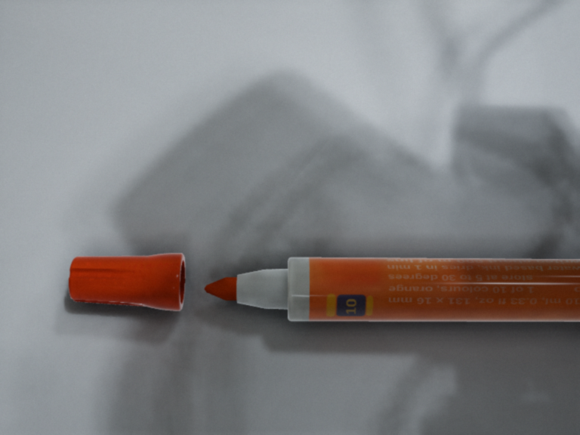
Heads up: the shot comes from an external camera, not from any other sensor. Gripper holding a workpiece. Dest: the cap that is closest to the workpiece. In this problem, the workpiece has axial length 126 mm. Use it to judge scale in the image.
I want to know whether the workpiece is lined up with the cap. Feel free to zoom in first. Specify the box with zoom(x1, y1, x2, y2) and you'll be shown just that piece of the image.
zoom(150, 190, 320, 360)
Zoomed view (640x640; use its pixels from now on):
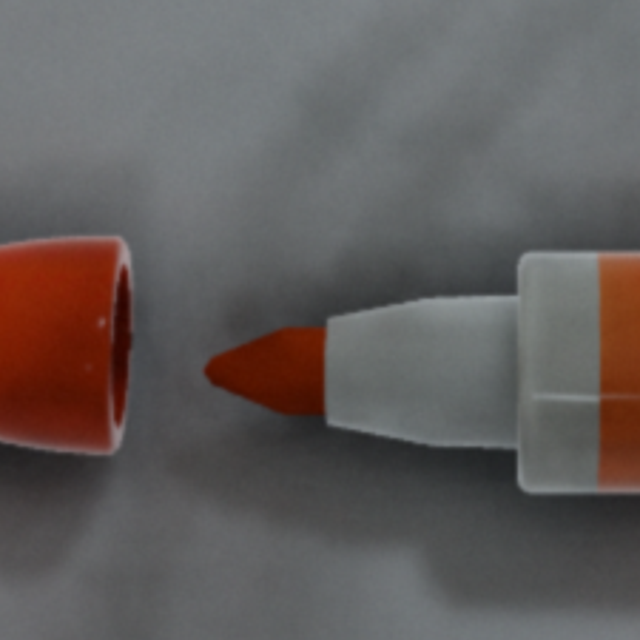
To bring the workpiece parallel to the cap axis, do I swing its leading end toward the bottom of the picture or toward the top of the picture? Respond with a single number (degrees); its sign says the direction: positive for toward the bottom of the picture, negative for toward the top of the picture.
-1
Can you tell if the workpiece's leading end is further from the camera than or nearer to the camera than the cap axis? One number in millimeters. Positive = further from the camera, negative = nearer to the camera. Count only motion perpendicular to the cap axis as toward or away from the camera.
1
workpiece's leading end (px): (202, 370)
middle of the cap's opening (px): (120, 345)
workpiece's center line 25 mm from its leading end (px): (568, 371)
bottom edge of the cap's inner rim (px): (117, 428)
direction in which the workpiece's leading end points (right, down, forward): [-1.00, 0.00, 0.00]
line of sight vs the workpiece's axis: 84°
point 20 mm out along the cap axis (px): (415, 354)
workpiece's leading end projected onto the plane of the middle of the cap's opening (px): (121, 368)
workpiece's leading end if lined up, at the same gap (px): (202, 348)
